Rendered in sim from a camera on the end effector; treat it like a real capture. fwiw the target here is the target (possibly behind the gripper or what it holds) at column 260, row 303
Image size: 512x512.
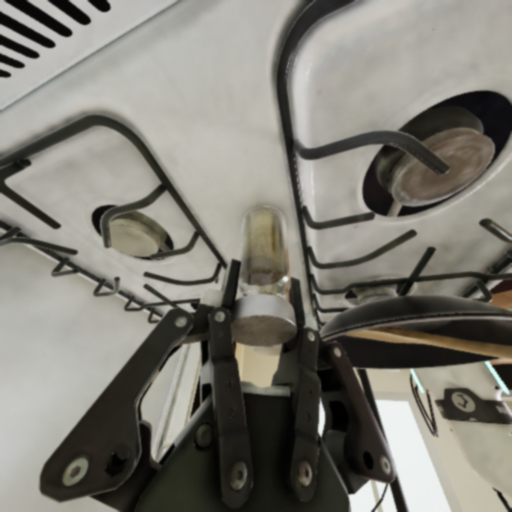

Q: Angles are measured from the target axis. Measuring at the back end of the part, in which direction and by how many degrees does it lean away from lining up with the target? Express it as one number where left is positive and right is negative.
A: -3°

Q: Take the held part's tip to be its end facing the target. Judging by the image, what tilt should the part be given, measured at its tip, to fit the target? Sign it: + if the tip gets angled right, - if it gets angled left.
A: 3°

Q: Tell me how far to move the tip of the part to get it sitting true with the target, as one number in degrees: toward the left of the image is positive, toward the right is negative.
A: -3°

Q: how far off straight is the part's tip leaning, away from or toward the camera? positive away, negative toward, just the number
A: +6°

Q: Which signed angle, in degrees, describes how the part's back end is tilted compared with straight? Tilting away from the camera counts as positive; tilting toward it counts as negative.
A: -6°
